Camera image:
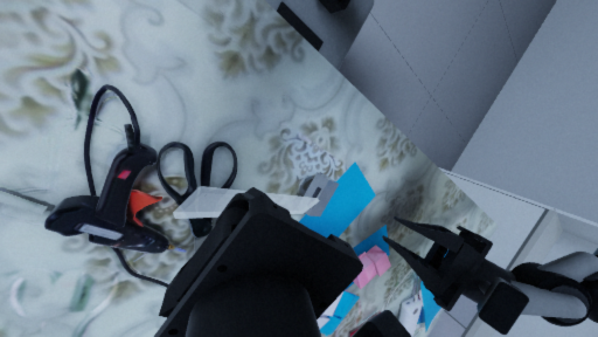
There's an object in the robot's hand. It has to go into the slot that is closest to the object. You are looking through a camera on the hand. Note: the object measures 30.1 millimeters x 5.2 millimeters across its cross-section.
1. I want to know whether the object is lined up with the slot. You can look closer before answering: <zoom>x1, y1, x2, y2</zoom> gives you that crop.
<zoom>250, 130, 370, 250</zoom>
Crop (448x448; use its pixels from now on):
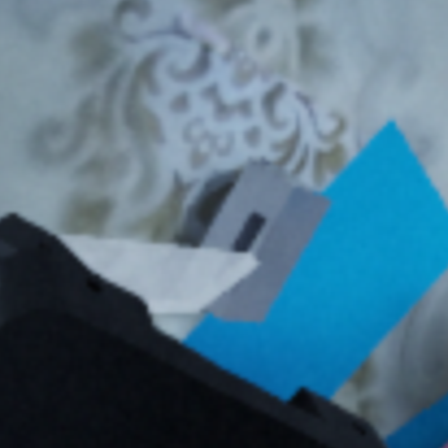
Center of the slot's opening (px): [238, 251]
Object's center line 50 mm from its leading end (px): [158, 280]
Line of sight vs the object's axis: 24.7°
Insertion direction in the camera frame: [0.50, 0.20, 0.84]
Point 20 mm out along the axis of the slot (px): [212, 246]
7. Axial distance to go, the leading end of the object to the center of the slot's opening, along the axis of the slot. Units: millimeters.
Can't tell exactly at this size: roughly 0 to 13 mm. A closer look would settle it.
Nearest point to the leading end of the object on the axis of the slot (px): [235, 251]
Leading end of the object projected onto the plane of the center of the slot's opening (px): [228, 283]
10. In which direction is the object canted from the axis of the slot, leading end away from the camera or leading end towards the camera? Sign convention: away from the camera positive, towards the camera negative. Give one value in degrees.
3.5
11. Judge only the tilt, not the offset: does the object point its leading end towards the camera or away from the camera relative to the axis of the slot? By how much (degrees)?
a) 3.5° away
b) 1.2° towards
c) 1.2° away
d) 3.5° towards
a
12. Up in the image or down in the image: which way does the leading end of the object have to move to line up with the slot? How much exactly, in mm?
Up, 11.9 mm
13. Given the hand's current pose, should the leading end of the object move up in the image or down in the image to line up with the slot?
Up
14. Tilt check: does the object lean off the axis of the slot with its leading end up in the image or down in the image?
Up
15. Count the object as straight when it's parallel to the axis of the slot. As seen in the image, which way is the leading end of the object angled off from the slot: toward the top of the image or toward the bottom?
top
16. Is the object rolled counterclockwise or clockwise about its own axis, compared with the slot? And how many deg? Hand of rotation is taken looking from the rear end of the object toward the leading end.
Clockwise, 23.3°
